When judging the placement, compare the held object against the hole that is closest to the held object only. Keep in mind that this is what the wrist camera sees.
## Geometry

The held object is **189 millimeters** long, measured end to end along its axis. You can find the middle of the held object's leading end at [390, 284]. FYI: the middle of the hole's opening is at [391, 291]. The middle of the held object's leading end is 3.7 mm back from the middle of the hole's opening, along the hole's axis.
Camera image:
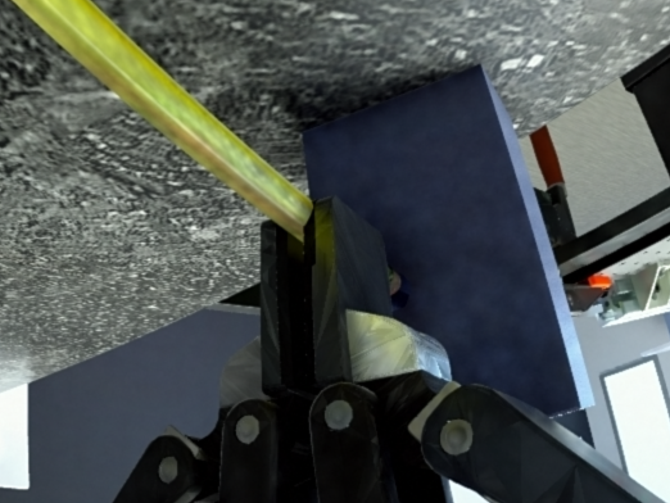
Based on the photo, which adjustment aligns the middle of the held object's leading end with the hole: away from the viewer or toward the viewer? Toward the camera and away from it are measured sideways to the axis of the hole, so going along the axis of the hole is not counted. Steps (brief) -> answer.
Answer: Leading end at [390, 284], hole at [391, 291]
Gap along the axis ≈ 3.7 mm
Pushed straight in, it lands at [396, 287]
Its miss has a component of 2.7 px toward the viewer
Scale that way ≈ 3.67 px/mm
Offset = 2.7 / 3.67 = 0.7 mm
Answer: away

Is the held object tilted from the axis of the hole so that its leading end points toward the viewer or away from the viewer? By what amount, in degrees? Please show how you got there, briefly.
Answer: Leading end at [390, 284]
50 mm back along its center line: [268, 191]
If it were straight, that would be at [283, 231]
The difference has a component of 35.3 px away from the viewer
At about 4.43 px/mm, that's 35.3 / 4.43 = 8.0 mm
Its back end leans asin(8.0 / 50) = 9° that way, so its leading end points toward the viewer
Answer: toward, 9°

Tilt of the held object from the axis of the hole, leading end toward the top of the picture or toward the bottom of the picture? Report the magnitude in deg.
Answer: down, 6°

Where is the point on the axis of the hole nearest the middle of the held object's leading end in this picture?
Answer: [385, 288]

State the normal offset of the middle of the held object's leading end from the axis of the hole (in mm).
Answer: 1.6 mm
